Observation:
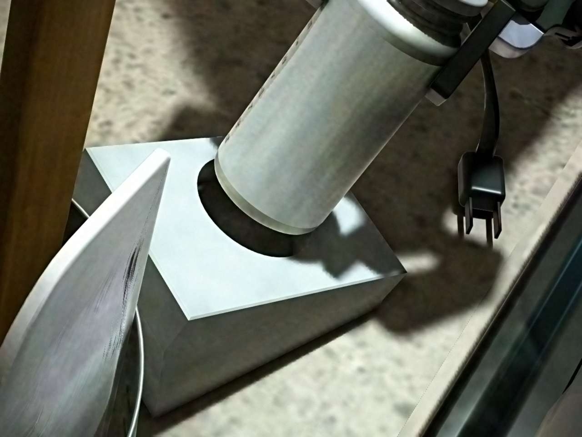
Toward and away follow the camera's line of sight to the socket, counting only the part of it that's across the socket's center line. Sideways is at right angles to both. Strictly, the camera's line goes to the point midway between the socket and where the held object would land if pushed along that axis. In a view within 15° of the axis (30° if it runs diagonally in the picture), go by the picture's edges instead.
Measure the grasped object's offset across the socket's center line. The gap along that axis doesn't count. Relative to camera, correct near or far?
Near
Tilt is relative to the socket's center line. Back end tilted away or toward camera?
away
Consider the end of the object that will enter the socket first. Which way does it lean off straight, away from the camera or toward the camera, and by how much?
Toward the camera, 7°
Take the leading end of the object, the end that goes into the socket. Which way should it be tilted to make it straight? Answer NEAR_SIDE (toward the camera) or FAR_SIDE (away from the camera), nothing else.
FAR_SIDE
